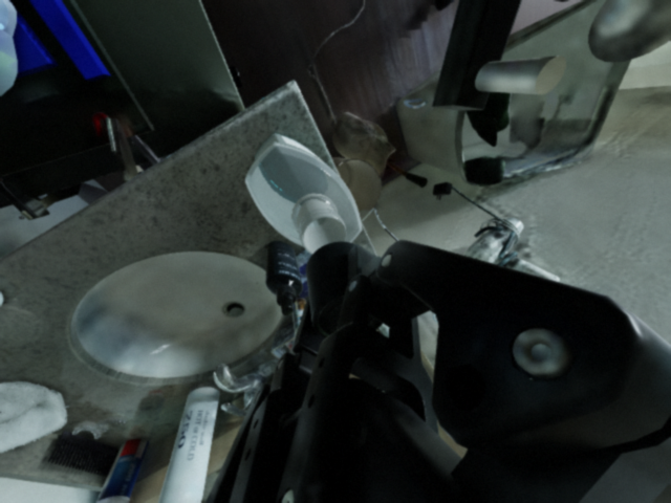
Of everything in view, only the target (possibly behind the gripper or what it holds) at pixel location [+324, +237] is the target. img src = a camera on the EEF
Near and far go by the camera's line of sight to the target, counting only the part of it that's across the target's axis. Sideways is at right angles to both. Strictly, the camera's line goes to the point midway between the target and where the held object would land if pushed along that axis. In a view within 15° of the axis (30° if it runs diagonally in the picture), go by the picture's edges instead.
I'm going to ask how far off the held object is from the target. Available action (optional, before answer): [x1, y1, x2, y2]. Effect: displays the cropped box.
[290, 200, 410, 320]
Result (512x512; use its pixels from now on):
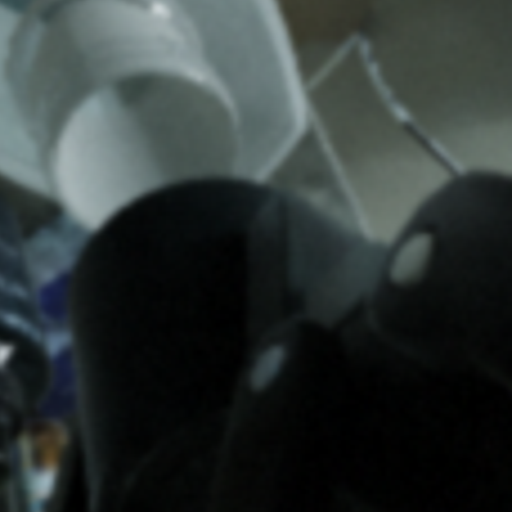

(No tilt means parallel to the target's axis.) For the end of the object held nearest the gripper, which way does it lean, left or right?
left

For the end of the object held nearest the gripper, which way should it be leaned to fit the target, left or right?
right

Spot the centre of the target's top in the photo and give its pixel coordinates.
x=147, y=159

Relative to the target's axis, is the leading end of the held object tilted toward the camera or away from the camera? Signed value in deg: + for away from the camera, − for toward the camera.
-3

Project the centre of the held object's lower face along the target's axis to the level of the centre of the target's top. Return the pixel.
x=155, y=194

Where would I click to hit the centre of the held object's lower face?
x=201, y=290

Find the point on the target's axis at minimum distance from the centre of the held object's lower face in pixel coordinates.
x=192, y=252

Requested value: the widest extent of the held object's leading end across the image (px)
271 px

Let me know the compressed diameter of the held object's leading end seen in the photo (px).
207 px

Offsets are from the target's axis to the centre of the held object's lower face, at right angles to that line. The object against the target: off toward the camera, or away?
away

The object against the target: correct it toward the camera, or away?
toward the camera

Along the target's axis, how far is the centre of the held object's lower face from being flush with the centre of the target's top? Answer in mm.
31.3 mm
